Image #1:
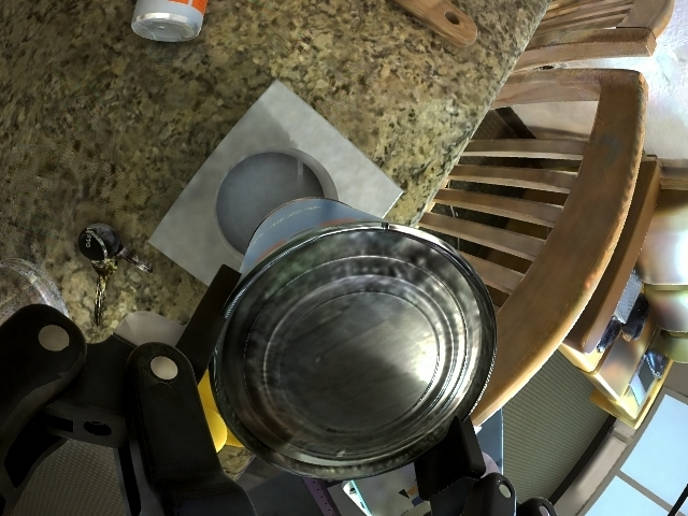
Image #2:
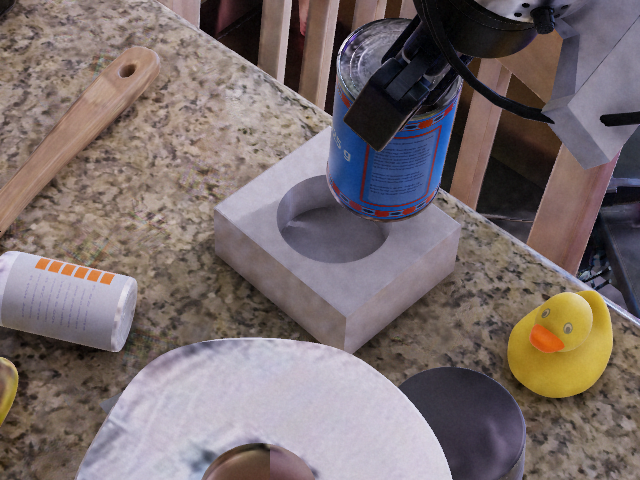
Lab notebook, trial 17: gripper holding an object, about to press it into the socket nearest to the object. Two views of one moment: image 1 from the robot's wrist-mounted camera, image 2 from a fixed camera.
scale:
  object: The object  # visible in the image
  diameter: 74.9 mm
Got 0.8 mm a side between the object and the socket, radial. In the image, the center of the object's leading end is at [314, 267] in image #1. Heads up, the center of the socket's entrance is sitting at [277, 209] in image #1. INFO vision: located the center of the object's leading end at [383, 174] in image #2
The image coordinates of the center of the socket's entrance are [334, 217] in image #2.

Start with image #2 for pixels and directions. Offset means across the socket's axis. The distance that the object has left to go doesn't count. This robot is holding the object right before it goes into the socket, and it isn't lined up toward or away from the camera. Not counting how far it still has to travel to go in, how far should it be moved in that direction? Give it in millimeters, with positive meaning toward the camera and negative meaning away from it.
+14.9 mm
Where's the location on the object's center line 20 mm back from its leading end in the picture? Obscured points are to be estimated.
[386, 156]
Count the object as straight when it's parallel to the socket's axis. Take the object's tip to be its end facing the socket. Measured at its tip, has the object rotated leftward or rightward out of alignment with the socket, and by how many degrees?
Leftward, 2°
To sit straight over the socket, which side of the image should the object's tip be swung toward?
Right
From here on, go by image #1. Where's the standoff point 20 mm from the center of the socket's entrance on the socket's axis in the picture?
[282, 211]
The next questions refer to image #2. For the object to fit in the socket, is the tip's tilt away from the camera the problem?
Yes
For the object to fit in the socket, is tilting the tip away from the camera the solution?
No
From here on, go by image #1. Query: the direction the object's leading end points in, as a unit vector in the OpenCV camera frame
[-0.19, -0.21, 0.96]
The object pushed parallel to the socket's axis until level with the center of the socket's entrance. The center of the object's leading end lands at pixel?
[303, 257]
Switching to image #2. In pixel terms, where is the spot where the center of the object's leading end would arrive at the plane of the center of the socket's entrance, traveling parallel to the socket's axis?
[380, 204]
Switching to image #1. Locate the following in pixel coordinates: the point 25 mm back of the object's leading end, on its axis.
[320, 280]
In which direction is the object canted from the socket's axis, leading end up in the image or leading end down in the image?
up
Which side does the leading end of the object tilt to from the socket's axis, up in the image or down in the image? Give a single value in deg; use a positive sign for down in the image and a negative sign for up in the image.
-2
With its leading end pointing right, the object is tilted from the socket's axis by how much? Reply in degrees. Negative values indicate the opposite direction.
7
